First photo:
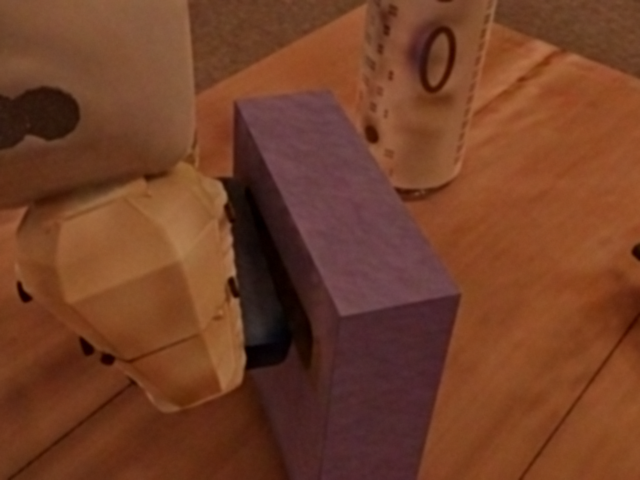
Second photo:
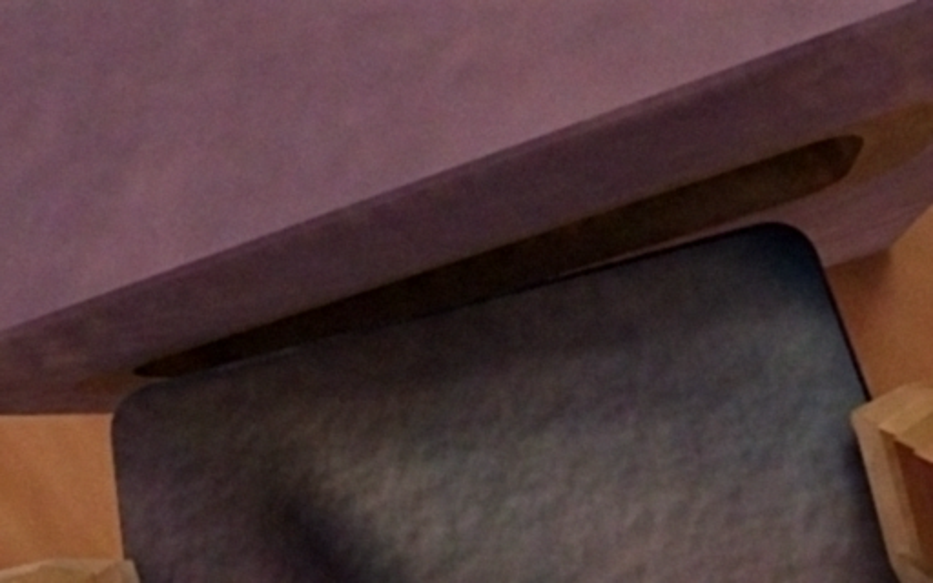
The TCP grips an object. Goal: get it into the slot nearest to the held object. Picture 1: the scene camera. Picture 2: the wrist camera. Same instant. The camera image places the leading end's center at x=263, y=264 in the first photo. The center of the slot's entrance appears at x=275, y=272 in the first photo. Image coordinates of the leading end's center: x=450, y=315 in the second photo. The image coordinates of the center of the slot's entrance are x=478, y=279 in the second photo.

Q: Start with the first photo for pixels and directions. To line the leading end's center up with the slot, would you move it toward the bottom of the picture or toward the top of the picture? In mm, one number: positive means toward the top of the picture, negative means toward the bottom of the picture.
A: -3.5

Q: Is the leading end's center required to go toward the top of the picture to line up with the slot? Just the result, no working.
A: no

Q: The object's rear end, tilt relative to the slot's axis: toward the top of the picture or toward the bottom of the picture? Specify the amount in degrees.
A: 3 degrees up

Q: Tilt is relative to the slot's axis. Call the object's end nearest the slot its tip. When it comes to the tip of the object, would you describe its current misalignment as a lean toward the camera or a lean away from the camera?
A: Away

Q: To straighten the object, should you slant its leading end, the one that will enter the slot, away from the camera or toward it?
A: toward

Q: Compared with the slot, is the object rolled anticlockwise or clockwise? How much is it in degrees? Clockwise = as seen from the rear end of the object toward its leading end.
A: 11 degrees clockwise

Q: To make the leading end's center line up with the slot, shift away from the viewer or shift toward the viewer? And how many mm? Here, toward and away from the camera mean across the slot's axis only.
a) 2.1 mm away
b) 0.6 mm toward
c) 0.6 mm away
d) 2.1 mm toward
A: d
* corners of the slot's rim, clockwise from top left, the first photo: x=245, y=179, x=314, y=331, x=309, y=378, x=244, y=224
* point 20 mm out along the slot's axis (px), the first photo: x=222, y=281
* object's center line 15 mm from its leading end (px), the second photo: x=480, y=442
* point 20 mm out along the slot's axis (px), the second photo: x=522, y=448
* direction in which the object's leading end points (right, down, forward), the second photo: [-0.23, -0.93, 0.28]
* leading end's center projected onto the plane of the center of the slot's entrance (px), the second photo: x=444, y=288
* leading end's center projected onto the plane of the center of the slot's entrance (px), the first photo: x=272, y=263
